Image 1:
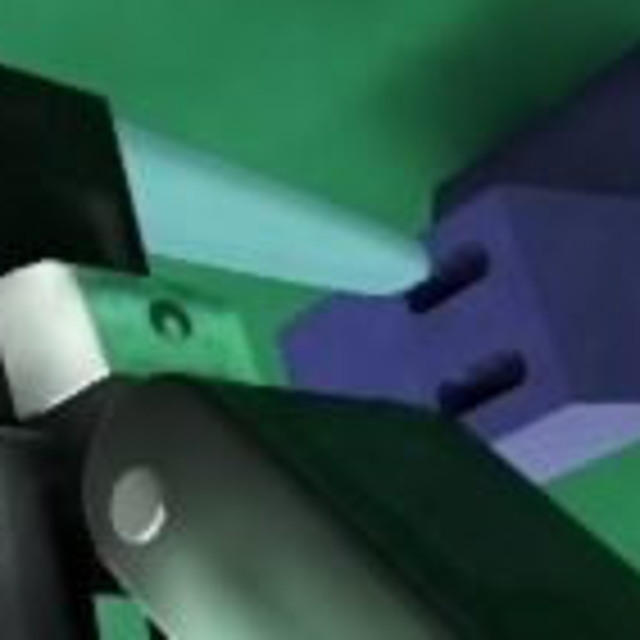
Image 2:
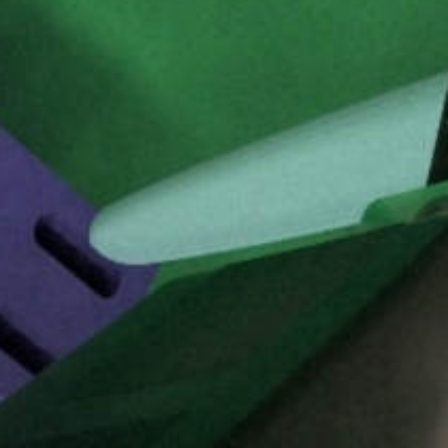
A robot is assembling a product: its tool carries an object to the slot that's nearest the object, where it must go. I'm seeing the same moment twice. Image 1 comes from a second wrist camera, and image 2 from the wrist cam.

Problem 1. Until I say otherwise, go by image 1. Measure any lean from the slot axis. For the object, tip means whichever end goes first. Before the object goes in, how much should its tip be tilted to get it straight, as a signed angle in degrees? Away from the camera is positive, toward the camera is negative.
-2.5°
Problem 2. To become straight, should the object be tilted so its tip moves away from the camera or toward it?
It should be tilted so its tip moves toward the camera.
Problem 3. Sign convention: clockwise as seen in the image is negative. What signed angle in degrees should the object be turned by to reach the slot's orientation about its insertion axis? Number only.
-3.2
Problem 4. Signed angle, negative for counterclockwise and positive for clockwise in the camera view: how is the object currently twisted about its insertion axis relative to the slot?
-3.2°
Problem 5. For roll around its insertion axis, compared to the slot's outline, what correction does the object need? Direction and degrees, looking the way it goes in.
Clockwise 3.2°
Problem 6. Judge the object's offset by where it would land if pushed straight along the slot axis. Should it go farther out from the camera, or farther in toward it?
Farther in toward the camera, 0.7 mm.
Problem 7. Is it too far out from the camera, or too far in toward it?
Too far out from the camera, 0.7 mm.
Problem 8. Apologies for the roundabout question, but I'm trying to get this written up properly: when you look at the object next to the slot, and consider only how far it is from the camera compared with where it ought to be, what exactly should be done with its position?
Move it closer to the camera
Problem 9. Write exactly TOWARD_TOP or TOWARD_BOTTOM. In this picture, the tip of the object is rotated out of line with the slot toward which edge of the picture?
TOWARD_BOTTOM
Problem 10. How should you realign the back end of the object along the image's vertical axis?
Tilt it down
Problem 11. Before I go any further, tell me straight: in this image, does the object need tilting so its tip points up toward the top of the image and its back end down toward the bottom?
Yes
